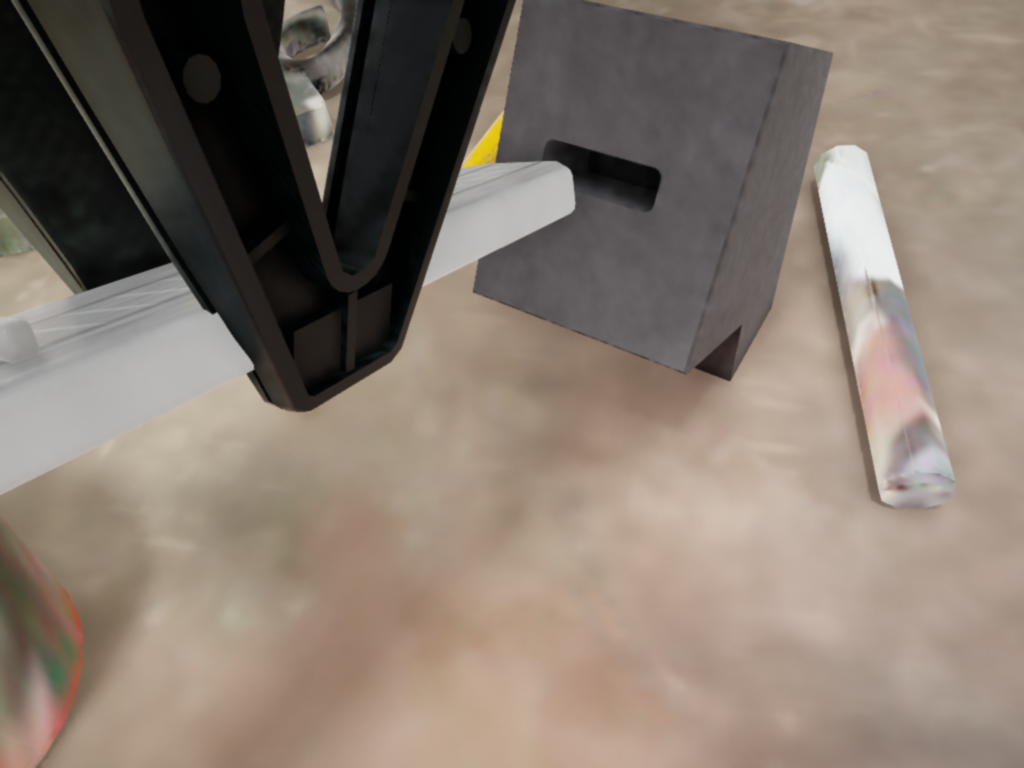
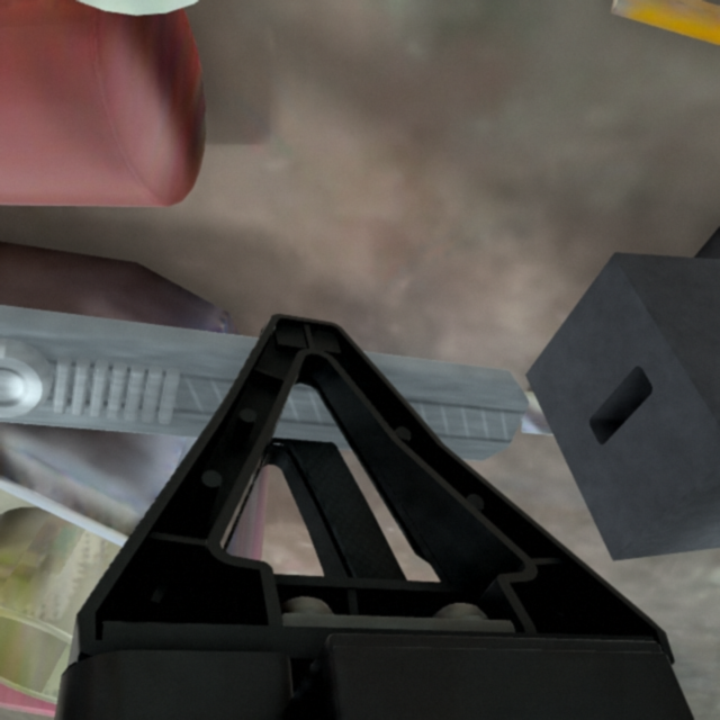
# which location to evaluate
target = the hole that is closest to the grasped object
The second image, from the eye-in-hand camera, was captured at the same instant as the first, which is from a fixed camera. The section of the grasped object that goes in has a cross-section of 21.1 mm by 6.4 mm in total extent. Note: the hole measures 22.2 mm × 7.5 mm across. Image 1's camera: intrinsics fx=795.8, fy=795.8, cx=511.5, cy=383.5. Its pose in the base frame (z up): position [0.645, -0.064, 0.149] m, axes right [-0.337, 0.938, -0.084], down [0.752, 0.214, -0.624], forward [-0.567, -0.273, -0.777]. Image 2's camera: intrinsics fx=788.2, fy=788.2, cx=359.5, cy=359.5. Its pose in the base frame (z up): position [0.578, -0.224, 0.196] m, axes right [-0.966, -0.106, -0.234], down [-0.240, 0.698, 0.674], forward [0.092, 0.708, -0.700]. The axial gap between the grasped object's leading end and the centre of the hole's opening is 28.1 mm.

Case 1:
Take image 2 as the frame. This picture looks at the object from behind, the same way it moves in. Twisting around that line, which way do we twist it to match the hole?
Clockwise.

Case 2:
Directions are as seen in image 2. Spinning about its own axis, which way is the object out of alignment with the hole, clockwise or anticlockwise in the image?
It's out anticlockwise.

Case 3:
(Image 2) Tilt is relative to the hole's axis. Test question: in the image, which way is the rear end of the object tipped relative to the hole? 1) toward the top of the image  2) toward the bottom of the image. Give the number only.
1

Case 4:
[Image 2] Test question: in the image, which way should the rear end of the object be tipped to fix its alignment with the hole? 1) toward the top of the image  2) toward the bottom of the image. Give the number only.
2

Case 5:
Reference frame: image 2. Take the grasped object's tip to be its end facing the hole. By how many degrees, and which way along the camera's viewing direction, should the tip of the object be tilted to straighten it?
2.7° away from the camera

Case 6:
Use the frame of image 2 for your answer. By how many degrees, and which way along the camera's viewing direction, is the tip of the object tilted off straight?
2.7° toward the camera
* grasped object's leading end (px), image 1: (527, 183)
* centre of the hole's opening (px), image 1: (597, 175)
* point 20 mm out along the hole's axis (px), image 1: (543, 186)
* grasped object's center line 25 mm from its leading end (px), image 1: (415, 227)
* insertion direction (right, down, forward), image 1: [0.50, -0.30, 0.81]
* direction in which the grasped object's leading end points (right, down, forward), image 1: [0.54, -0.40, 0.74]
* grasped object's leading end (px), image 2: (515, 418)
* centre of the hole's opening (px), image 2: (619, 406)
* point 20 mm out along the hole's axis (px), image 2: (546, 408)
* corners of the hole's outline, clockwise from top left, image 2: (638, 362), (654, 390), (600, 447), (587, 421)
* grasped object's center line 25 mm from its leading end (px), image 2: (408, 406)
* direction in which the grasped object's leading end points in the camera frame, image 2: [0.93, 0.12, 0.34]
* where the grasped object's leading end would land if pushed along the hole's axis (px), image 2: (619, 415)
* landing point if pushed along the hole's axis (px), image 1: (606, 168)

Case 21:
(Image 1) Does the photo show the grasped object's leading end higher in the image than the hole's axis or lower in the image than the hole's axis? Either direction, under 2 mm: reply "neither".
neither

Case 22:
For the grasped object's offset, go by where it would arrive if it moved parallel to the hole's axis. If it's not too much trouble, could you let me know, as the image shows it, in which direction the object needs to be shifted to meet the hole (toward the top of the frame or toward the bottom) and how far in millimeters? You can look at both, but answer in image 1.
Toward the bottom of the frame, 1 mm
